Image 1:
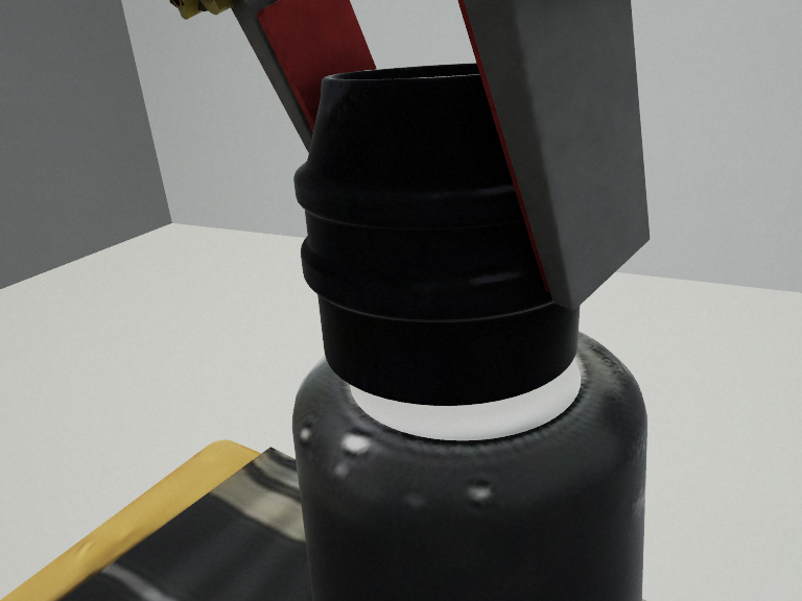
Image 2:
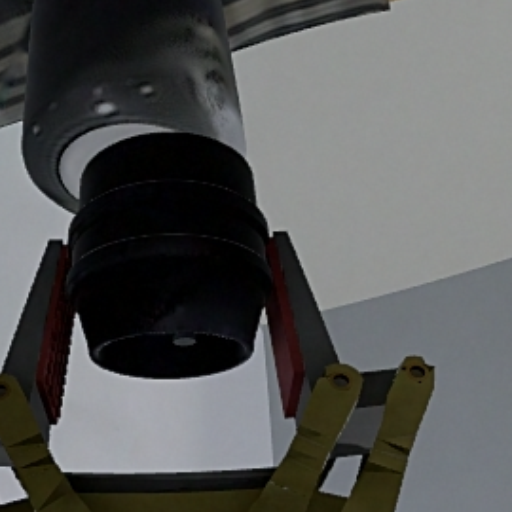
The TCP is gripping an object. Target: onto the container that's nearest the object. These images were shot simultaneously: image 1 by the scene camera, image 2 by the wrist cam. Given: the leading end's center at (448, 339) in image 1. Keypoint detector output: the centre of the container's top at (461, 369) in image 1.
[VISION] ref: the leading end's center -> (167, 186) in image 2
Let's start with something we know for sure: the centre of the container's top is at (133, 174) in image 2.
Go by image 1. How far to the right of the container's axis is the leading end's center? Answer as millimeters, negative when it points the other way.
-3

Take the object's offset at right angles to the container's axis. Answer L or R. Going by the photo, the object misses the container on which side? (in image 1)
L

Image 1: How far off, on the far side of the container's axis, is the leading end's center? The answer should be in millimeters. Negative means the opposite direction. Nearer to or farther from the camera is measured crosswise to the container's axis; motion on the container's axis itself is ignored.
12

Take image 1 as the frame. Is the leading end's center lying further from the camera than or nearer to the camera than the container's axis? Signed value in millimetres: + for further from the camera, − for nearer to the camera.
12

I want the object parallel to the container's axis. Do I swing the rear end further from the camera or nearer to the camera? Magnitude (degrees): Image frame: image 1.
nearer, 1°
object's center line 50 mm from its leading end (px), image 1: (442, 125)
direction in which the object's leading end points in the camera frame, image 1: [0.06, 0.92, 0.39]
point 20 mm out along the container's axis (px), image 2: (132, 225)
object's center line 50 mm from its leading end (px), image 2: (170, 323)
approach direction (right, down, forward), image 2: [0.00, -0.81, 0.59]
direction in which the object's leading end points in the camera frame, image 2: [-0.01, -0.82, 0.57]
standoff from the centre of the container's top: 1 mm
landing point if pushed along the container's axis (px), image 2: (166, 183)
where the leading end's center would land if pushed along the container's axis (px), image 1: (449, 344)

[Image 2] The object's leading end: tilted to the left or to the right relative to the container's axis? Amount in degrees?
left, 1°

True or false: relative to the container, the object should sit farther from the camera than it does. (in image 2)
False

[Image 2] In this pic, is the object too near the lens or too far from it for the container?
Too far
